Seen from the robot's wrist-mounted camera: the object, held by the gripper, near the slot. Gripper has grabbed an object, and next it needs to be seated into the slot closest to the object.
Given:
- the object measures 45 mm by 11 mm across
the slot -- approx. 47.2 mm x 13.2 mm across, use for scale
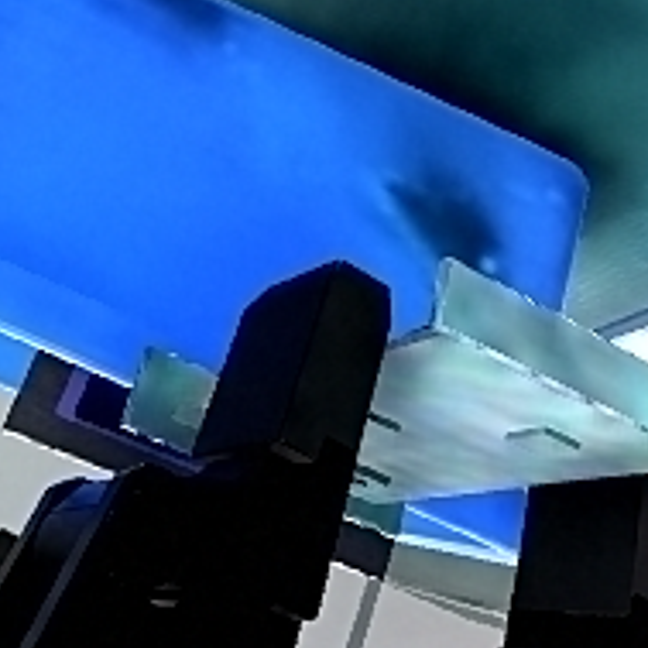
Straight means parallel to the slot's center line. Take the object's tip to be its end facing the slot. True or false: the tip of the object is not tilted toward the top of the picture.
True
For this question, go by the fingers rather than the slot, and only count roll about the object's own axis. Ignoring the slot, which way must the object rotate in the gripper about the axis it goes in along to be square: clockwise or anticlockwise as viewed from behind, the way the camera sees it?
clockwise
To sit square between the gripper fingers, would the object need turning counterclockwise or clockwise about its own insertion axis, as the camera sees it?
Clockwise
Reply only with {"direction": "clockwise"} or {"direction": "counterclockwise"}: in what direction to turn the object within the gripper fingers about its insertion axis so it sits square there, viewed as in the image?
{"direction": "clockwise"}
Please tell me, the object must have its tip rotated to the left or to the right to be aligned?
To the right.
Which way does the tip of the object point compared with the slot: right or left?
Left
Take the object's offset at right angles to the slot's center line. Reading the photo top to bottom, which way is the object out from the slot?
Toward the bottom
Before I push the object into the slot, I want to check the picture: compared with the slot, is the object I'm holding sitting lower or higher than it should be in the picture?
lower
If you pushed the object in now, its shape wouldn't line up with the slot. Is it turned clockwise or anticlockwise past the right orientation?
It's turned anticlockwise past it.
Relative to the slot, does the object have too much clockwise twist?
No.
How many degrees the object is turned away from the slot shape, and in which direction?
2.3° counterclockwise
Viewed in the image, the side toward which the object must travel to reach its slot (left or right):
Left
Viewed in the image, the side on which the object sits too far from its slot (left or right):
Right
